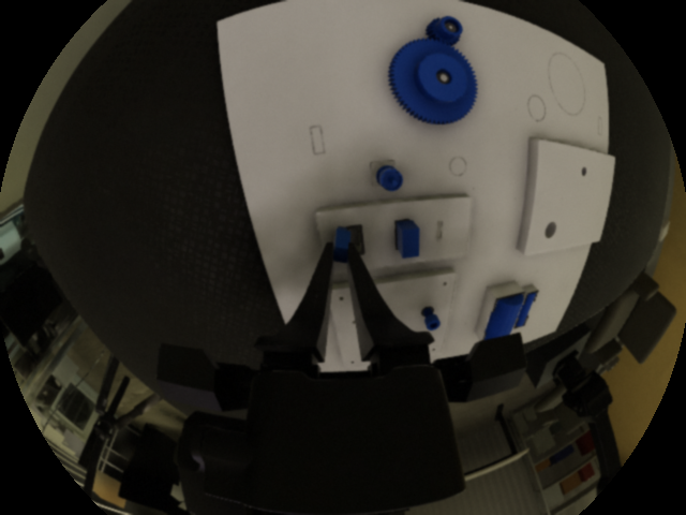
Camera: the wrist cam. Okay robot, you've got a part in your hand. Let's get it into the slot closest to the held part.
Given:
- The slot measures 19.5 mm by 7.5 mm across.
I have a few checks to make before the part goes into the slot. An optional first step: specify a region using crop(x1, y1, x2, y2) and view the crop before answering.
crop(300, 170, 410, 280)
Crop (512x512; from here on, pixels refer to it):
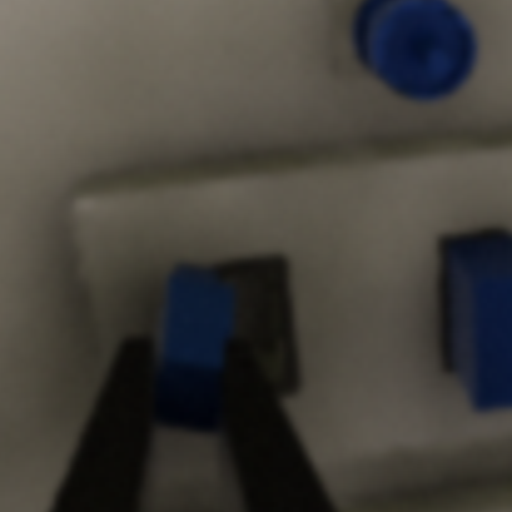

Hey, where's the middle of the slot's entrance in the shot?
x=255, y=331

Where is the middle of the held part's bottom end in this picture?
x=184, y=320

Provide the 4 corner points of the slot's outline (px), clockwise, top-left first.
x=224, y=276, x=273, y=270, x=285, y=383, x=238, y=388

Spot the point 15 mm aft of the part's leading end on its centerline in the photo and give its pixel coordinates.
x=187, y=362

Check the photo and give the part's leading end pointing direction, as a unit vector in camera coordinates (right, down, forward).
[-0.04, -0.46, 0.89]

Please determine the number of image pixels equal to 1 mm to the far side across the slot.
5.8

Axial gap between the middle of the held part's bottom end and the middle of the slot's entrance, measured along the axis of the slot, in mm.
1.6 mm

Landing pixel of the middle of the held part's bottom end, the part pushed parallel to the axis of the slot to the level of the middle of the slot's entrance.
x=184, y=316

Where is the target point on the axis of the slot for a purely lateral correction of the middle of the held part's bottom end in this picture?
x=256, y=335

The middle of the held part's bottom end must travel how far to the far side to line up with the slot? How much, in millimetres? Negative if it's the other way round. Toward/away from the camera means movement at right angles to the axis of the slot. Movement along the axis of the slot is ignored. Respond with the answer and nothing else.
3.8

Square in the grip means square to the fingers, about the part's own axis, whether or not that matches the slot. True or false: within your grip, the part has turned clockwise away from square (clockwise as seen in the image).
True

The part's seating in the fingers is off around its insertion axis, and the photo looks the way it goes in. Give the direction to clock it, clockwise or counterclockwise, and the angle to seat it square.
counterclockwise, 12°

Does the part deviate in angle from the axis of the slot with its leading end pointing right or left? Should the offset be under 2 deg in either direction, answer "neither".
neither

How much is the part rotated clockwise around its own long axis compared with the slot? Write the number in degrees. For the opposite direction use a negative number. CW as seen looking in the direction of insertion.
19

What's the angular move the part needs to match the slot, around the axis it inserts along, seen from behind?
19 degrees counterclockwise

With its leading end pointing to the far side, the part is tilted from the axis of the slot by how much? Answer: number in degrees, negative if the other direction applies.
2
